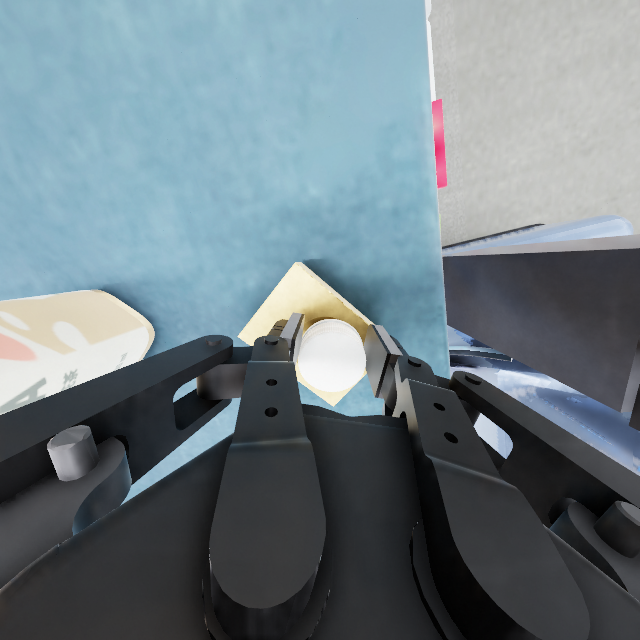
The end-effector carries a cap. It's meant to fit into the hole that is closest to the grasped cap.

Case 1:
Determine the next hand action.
Move the cap 3 mm left and 1 mm away from the camera. Then slide it straight in.
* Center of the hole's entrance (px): (325, 348)
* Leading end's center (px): (331, 348)
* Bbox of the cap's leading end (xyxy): [300, 319, 362, 375]
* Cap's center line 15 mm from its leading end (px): (331, 360)
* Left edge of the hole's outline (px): (292, 351)
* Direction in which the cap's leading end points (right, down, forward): [0.02, -0.29, 0.96]
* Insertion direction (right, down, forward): [0.01, -0.26, 0.96]
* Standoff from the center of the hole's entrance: 3 mm
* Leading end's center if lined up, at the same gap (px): (325, 350)
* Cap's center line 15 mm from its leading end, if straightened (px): (332, 359)
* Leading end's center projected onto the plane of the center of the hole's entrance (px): (330, 346)
